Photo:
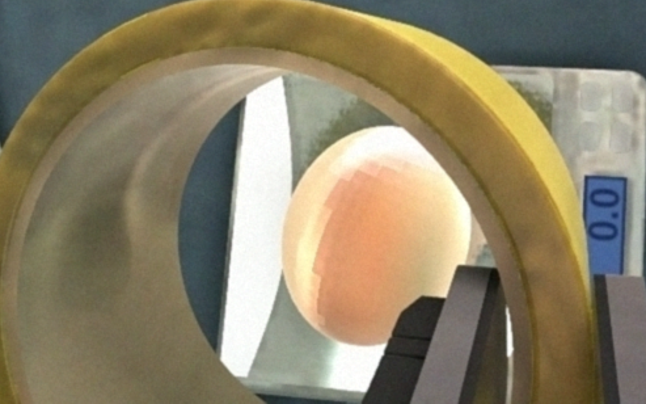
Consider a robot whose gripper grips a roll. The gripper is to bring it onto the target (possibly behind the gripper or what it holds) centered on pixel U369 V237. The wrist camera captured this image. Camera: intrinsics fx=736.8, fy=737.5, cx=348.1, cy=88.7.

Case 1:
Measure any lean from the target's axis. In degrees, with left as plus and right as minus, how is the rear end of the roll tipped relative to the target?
+11°
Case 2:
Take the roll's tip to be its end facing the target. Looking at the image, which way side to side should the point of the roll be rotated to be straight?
Left
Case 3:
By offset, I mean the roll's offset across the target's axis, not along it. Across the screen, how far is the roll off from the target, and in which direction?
4.5 mm to the left
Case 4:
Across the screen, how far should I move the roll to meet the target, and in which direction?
4.5 mm to the right
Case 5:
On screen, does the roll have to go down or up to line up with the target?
Up
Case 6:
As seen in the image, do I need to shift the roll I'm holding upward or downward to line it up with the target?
upward
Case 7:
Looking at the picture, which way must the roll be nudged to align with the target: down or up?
Up
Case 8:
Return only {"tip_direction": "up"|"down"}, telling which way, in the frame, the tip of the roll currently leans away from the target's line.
{"tip_direction": "up"}
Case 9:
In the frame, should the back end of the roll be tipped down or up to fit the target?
up
